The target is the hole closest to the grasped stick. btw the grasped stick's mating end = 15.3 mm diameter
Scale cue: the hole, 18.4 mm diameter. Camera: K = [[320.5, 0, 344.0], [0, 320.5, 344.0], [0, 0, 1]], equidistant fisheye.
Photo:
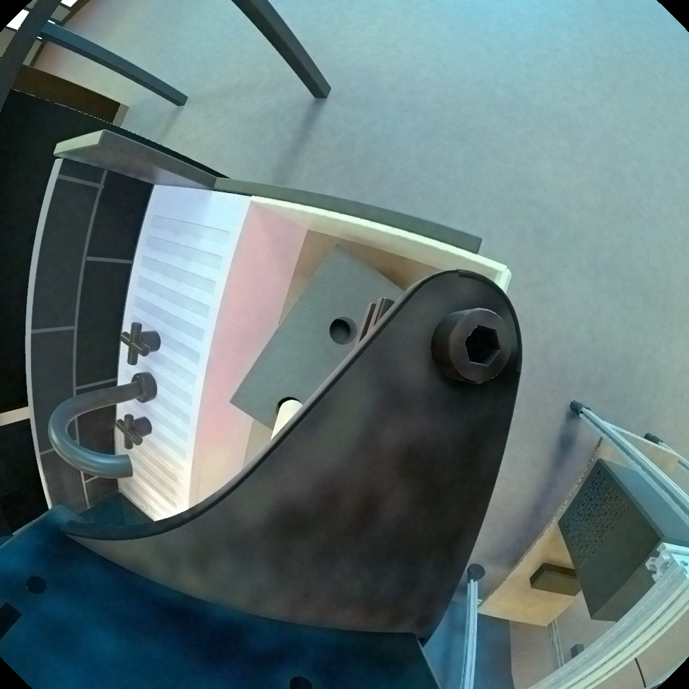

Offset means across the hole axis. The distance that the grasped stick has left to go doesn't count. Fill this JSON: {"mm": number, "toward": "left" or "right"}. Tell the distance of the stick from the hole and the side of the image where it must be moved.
{"mm": 2.0, "toward": "left"}
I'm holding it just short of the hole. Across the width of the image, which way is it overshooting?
To the right.
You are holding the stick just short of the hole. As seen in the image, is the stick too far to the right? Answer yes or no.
Yes
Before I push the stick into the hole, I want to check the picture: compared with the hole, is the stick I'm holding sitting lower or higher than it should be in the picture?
higher
